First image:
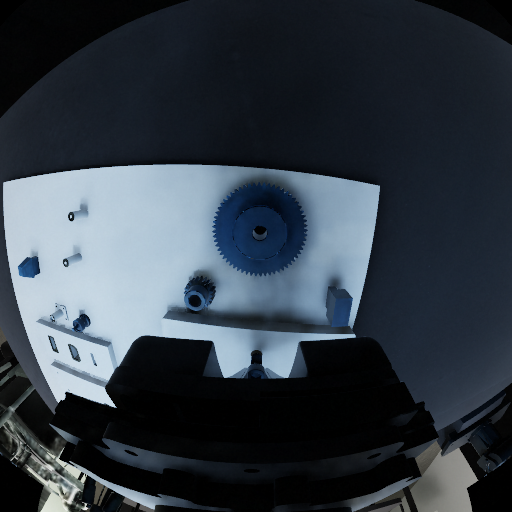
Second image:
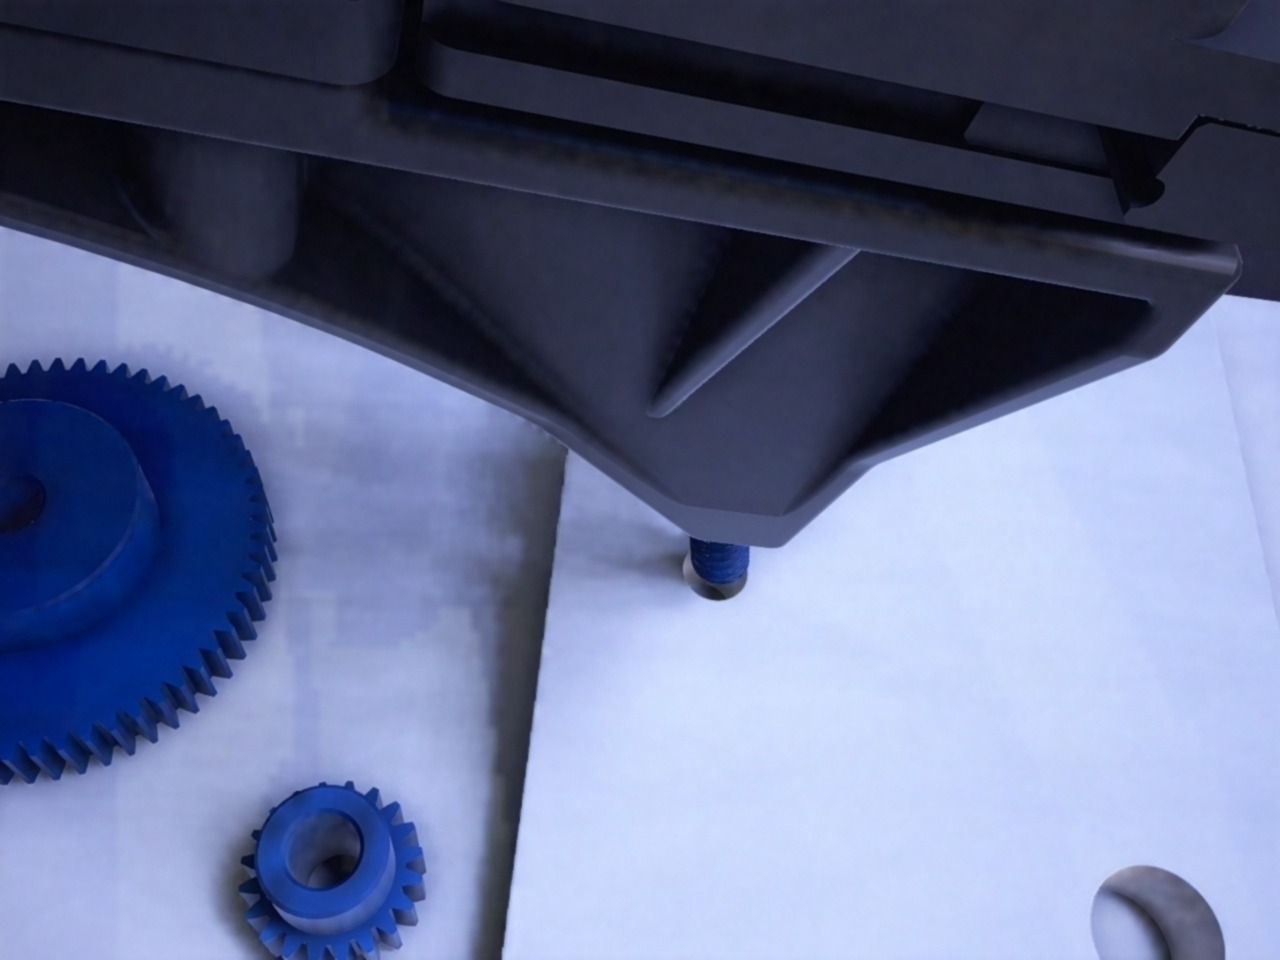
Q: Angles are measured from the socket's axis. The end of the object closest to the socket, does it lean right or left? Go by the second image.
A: It leans right.
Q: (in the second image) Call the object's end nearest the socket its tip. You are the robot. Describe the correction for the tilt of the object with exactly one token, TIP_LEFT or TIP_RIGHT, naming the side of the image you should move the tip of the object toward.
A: TIP_LEFT
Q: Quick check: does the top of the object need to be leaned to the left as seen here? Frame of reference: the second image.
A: No.
